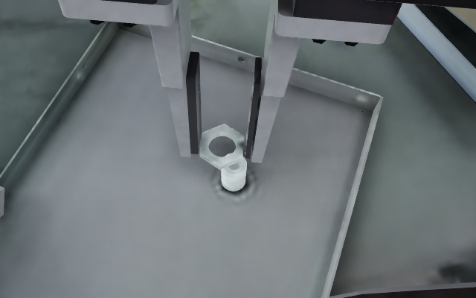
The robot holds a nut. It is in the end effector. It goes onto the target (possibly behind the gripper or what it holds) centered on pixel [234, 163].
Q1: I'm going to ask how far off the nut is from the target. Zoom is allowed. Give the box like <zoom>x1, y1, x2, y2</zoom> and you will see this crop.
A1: <zoom>170, 110, 270, 210</zoom>
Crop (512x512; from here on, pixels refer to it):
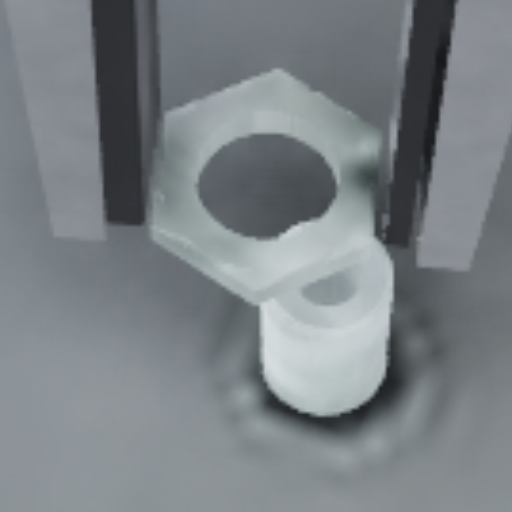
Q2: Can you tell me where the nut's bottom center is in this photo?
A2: (267, 195)
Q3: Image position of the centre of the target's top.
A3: (327, 274)
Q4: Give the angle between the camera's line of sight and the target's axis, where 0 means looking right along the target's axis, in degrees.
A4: 25°
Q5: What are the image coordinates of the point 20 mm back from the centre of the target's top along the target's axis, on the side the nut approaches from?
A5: (332, 159)
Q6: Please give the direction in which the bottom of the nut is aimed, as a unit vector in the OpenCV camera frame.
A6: [-0.03, 0.46, 0.89]
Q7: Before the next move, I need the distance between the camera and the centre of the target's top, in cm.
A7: 18.7 cm
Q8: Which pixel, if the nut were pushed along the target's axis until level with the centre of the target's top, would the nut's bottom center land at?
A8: (268, 247)
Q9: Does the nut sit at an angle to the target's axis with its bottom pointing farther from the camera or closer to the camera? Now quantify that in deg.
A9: 0°
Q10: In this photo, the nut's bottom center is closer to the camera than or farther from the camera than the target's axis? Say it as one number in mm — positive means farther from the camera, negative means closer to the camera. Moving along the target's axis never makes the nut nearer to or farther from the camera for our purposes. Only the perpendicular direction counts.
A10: +2.4
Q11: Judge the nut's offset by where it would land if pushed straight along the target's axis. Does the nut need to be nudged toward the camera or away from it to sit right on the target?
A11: Toward it
